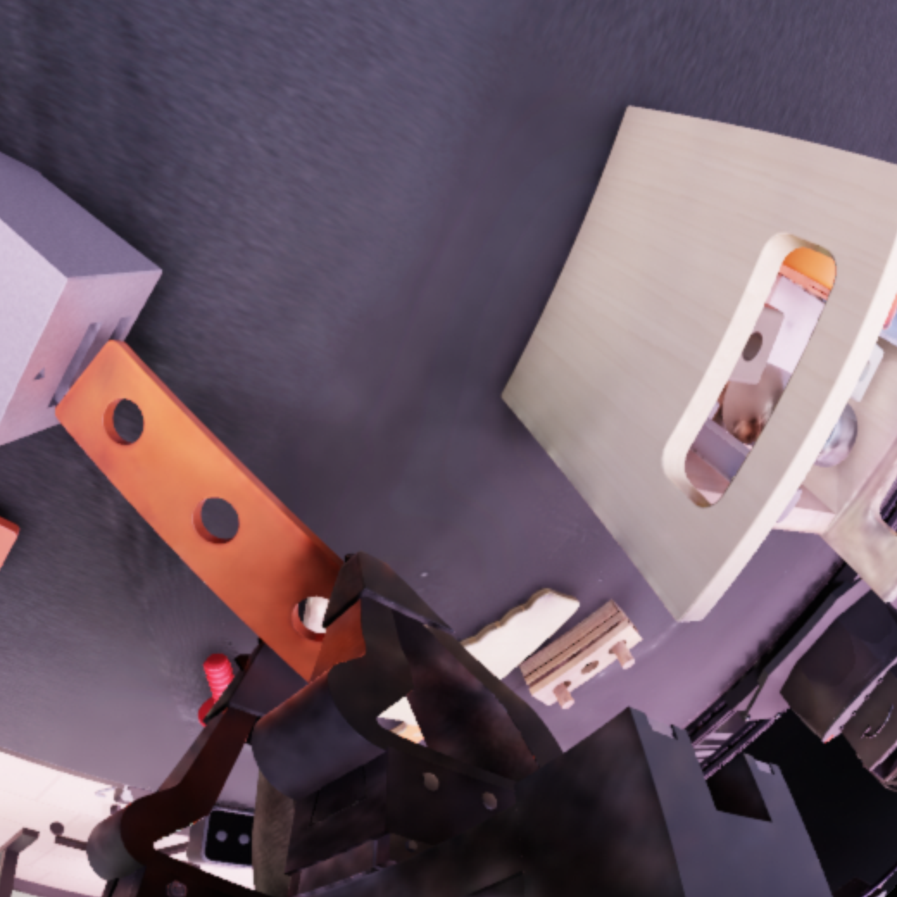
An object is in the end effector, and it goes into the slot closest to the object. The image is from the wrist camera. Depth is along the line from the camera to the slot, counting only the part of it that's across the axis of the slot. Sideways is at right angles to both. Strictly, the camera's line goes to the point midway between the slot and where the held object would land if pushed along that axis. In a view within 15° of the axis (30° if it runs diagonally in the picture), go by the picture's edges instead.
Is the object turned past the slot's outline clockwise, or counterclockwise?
clockwise
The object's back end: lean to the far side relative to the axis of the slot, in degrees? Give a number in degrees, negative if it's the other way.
0
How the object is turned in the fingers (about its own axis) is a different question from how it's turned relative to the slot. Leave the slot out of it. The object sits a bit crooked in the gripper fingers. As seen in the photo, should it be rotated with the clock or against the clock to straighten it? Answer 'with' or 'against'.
against
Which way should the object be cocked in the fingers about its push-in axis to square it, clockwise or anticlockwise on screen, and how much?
anticlockwise, 10°
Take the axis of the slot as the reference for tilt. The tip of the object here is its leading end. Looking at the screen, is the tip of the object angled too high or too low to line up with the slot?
Too high
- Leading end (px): (85, 375)
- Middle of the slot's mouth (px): (74, 365)
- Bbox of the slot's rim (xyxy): [46, 321, 103, 408]
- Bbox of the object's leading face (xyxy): [52, 336, 119, 411]
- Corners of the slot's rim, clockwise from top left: (90, 323), (103, 321), (60, 403), (46, 408)
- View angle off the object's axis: 67°
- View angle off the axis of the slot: 66°
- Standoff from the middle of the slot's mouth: 4.4 mm
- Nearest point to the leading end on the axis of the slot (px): (84, 375)
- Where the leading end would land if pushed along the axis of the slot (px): (74, 365)
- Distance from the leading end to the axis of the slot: 0.2 mm
